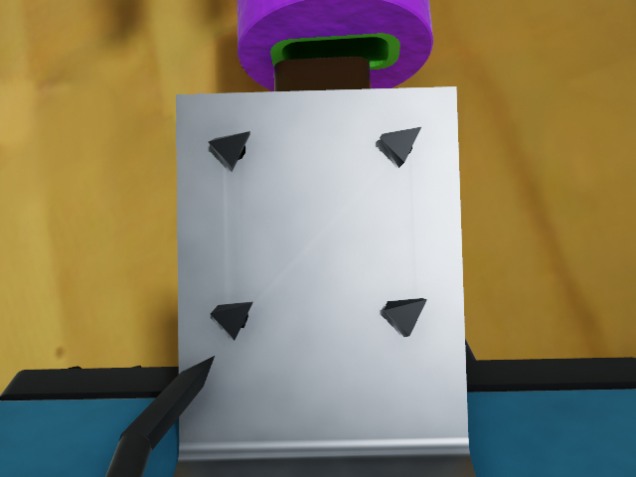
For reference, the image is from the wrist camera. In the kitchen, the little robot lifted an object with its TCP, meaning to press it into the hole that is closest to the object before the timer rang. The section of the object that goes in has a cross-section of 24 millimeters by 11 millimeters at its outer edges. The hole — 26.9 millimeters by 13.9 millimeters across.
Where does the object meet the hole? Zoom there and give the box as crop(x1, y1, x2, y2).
crop(240, 0, 460, 220)
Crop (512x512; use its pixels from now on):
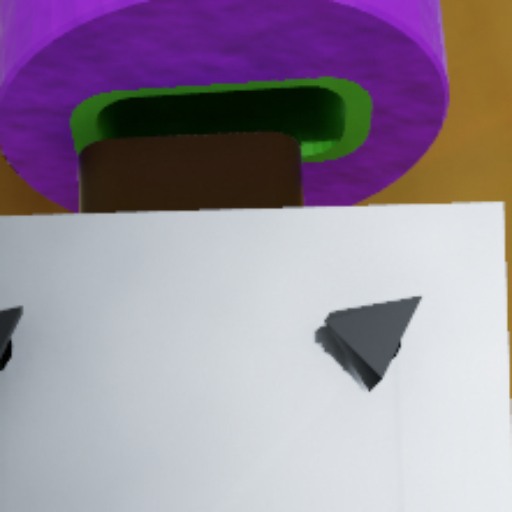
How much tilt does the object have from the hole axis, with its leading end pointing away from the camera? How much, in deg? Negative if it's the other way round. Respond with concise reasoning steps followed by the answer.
If it were straight, the object would be seen about 59° from end-on
It's seen about 60° from end-on
Its back end leans 60 - 59 = 1° away from the camera, so its leading end points towards the camera
=> -1
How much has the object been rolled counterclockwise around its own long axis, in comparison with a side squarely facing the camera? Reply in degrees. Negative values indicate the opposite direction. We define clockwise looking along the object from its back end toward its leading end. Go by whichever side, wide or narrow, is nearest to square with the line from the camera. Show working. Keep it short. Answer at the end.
Across its leading end, its midline runs from x=79, y=166 to x=301, y=156
Square to the camera, that would run from x=79, y=165 to x=300, y=157
So it's rolled about 1° counterclockwise
=> 1
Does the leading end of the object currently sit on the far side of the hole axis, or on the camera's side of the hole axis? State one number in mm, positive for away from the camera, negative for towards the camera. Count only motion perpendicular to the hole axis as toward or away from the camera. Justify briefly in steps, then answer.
Leading end at x=190, y=161, hole at x=221, y=127
Gap along the axis ≈ 3.2 mm
Pushed straight in, it lands at x=188, y=135
Its miss has a component of 5.7 px away from the camera
Scale that way ≈ 4.97 px/mm
Offset = 5.7 / 4.97 = 1.1 mm
=> 1.1
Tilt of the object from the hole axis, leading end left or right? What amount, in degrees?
Right, 1 deg
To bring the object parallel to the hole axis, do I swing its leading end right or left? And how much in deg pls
Left, 1 deg
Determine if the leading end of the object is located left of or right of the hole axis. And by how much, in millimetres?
Left, 3.6 mm
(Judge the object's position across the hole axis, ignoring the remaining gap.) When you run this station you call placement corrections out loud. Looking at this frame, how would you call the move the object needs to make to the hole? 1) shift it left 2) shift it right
2
